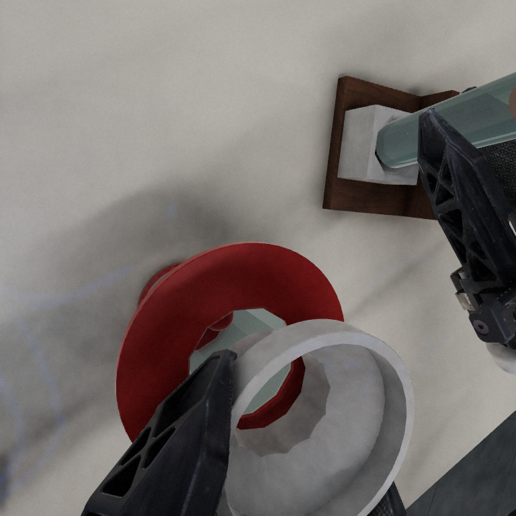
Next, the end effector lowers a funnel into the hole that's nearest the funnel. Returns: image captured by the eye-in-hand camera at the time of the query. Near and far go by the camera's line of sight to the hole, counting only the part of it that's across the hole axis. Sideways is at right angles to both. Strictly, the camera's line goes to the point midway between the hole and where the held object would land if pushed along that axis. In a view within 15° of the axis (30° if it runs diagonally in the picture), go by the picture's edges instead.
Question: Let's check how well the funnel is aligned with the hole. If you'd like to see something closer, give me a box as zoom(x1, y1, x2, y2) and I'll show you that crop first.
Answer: zoom(120, 256, 380, 516)
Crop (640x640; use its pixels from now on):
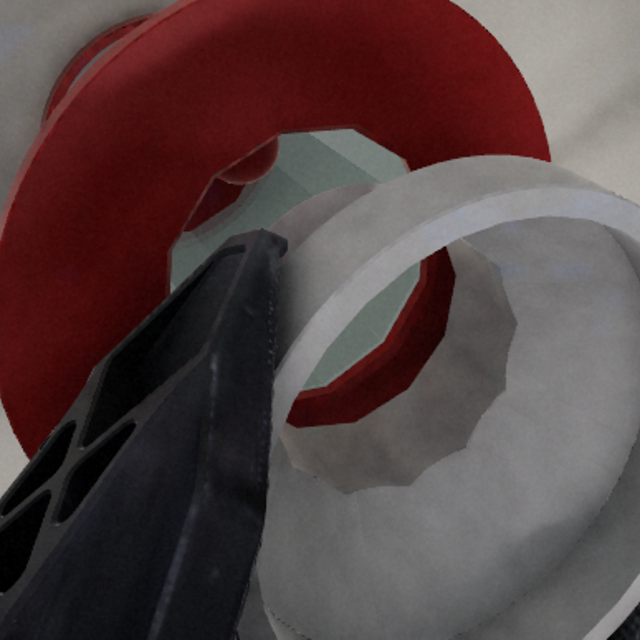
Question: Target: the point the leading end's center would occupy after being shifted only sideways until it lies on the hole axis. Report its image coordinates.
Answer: (332, 294)
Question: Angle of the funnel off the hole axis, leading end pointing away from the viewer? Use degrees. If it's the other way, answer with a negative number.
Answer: 1.1
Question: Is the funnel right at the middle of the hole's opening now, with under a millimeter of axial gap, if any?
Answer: no
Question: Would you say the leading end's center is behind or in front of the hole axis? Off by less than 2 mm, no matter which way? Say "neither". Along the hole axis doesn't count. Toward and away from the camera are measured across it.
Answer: behind
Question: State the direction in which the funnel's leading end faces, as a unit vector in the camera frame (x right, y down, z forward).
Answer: [-0.43, -0.17, 0.89]
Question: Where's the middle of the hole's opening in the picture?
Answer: (310, 272)
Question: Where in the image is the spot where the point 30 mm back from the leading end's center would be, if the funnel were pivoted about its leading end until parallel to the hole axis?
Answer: (465, 423)
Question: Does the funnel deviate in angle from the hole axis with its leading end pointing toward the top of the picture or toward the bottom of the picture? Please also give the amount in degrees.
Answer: up, 0.9°
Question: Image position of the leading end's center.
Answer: (346, 310)
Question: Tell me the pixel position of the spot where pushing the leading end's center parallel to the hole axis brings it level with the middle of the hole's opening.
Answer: (323, 287)
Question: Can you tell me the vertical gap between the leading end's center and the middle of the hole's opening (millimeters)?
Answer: 7.5 mm
